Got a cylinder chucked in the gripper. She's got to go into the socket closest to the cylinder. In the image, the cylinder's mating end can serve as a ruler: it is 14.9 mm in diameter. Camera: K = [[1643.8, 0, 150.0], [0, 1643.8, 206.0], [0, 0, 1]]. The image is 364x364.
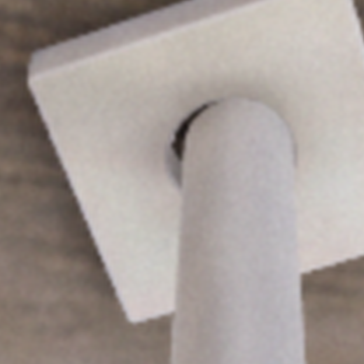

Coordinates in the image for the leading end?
(238, 146)
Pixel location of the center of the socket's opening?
(231, 157)
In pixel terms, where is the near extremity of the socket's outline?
(224, 101)
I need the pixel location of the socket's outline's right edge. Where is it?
(292, 149)
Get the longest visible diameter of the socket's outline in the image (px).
123 px
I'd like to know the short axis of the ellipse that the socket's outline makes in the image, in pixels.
109 px
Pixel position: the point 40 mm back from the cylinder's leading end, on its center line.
(242, 303)
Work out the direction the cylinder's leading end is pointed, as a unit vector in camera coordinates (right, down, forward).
[0.03, -0.49, 0.87]
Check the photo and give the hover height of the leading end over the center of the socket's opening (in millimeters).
3 mm
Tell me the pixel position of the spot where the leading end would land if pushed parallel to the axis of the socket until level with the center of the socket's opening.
(236, 135)
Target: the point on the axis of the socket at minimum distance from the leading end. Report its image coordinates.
(232, 167)
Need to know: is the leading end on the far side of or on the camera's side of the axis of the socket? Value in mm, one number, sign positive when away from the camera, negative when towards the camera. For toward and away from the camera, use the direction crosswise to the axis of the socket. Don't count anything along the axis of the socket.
-3
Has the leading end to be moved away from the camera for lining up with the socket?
yes
